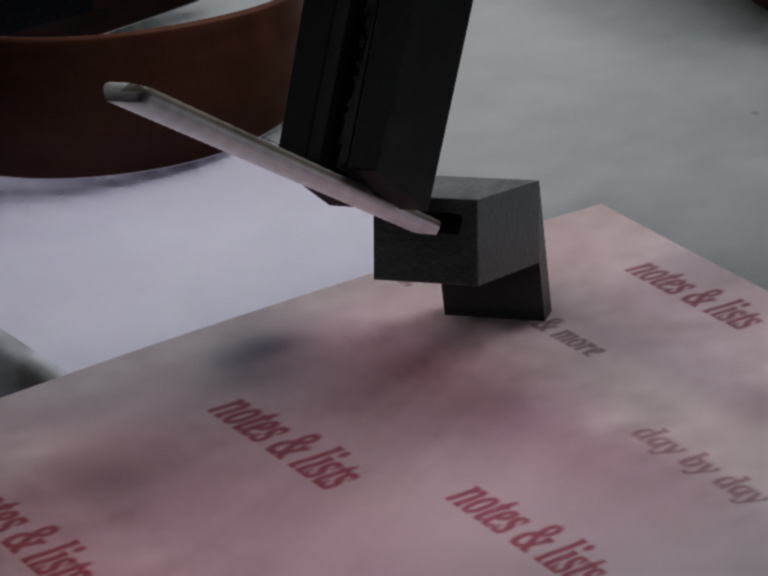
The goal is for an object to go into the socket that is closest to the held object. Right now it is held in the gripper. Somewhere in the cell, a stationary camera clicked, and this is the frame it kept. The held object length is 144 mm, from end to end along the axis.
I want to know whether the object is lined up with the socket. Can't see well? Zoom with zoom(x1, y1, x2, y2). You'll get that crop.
zoom(350, 200, 470, 320)
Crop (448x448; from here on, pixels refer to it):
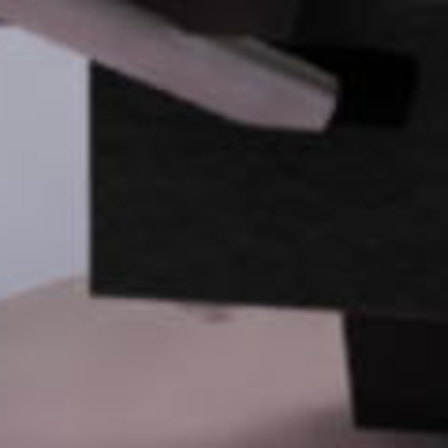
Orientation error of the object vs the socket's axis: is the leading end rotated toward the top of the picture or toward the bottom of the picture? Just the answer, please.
Down
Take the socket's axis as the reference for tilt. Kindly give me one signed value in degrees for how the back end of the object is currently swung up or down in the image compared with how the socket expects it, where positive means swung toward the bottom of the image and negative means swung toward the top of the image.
-17°
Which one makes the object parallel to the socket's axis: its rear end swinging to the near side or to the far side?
Far side
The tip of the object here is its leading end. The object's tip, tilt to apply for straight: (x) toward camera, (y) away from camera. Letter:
x
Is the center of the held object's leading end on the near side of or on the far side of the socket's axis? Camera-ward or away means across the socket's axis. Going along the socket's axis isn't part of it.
Far side
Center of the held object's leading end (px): x=295, y=102
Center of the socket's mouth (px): x=347, y=86
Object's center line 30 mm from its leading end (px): x=91, y=12
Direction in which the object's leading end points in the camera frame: [0.40, 0.15, 0.90]
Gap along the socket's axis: 6.4 mm
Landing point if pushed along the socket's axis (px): x=337, y=89
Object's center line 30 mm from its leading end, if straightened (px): x=87, y=170
